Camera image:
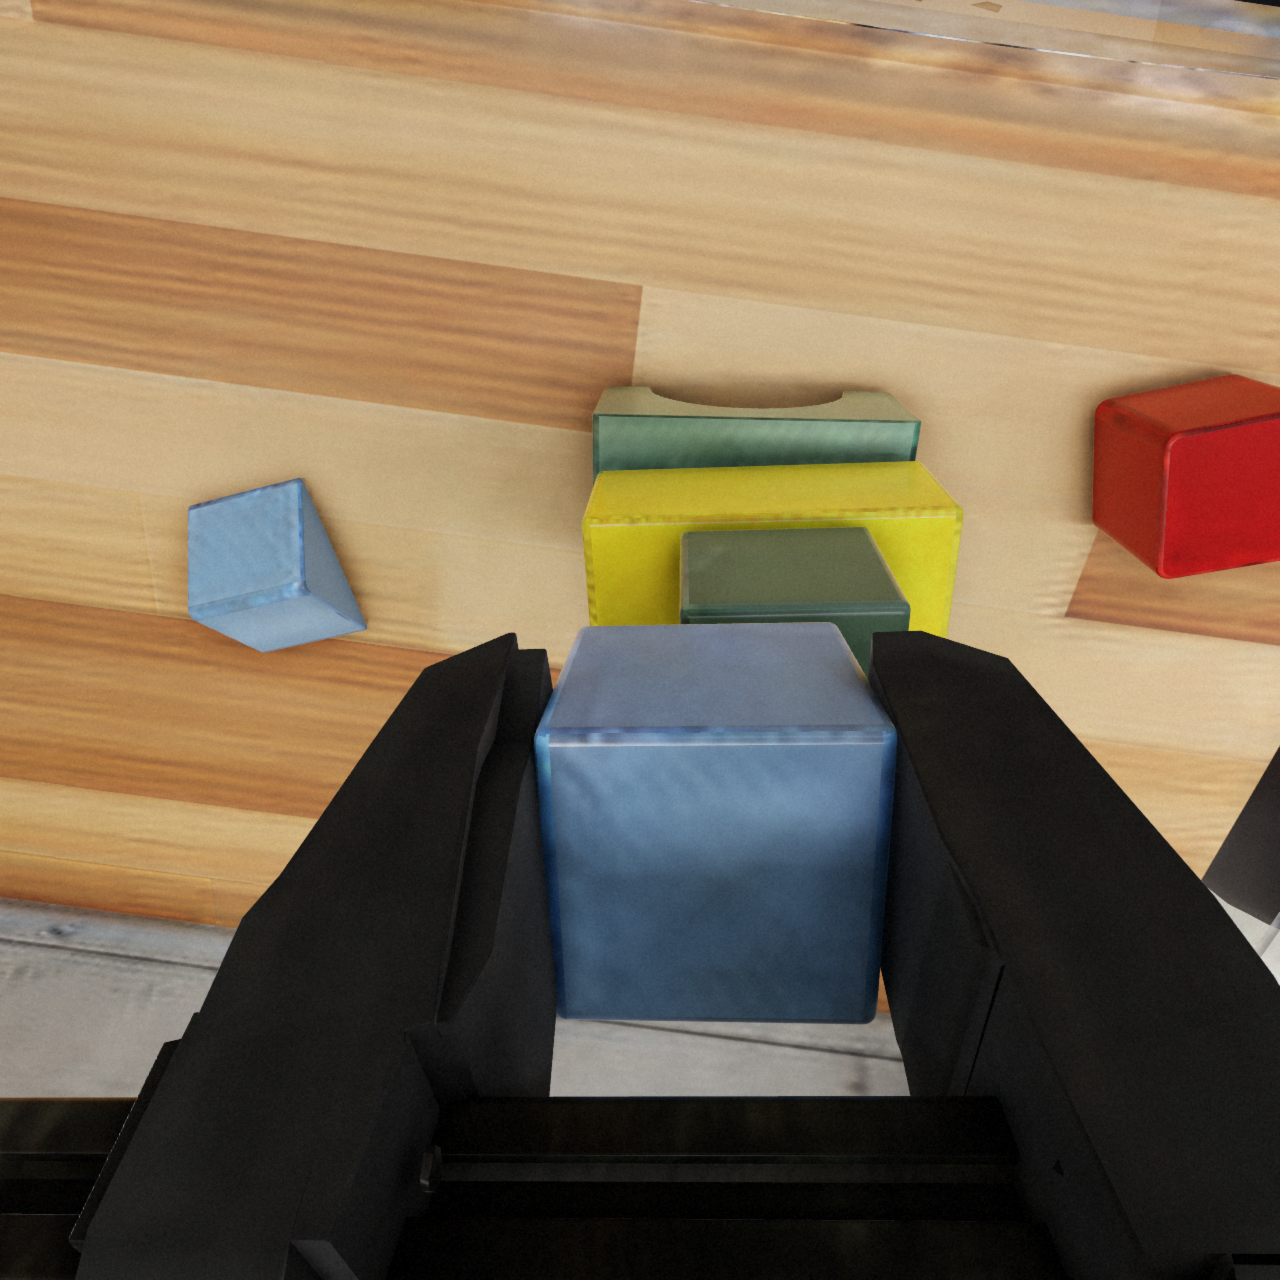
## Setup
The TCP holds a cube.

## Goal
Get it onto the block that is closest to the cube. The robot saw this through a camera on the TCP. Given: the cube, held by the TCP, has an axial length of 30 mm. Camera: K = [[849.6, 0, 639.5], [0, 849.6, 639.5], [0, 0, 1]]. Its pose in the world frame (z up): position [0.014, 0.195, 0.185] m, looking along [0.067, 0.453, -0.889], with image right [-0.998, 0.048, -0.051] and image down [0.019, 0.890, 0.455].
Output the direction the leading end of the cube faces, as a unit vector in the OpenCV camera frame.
[0.05, -0.31, 0.95]
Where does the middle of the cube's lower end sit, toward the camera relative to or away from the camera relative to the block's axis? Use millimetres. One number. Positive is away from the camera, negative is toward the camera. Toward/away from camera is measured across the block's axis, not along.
-5.8
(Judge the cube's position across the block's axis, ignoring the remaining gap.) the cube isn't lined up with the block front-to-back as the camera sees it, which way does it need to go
back, away from the camera
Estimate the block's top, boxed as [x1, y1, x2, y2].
[678, 603, 915, 796]
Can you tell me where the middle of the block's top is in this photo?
(791, 706)
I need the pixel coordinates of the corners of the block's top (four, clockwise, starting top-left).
(678, 608), (915, 603), (894, 795), (684, 796)
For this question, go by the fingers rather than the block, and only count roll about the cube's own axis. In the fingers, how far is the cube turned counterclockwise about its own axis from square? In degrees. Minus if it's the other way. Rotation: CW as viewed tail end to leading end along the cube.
-2
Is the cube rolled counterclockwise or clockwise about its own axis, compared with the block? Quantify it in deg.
1° clockwise
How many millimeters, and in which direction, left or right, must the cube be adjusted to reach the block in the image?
10.9 mm, right
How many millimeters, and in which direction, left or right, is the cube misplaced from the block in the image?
10.9 mm, left
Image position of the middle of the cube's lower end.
(706, 738)
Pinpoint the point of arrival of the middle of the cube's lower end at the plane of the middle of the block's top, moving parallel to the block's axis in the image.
(704, 678)
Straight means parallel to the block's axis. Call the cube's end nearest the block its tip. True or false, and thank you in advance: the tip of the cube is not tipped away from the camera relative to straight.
False
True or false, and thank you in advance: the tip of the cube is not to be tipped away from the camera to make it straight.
True
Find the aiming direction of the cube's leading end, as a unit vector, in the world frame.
[0.01, 0.16, -0.99]
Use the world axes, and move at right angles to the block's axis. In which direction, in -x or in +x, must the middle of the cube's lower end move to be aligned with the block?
-x
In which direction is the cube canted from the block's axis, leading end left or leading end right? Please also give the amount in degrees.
1° left
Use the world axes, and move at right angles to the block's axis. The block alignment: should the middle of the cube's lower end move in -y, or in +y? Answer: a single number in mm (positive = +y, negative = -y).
4.5
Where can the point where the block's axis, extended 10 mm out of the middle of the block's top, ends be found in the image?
(800, 749)
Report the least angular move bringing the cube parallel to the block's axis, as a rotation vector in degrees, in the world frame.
[-9, 0, 0]
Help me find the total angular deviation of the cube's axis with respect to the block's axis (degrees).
9
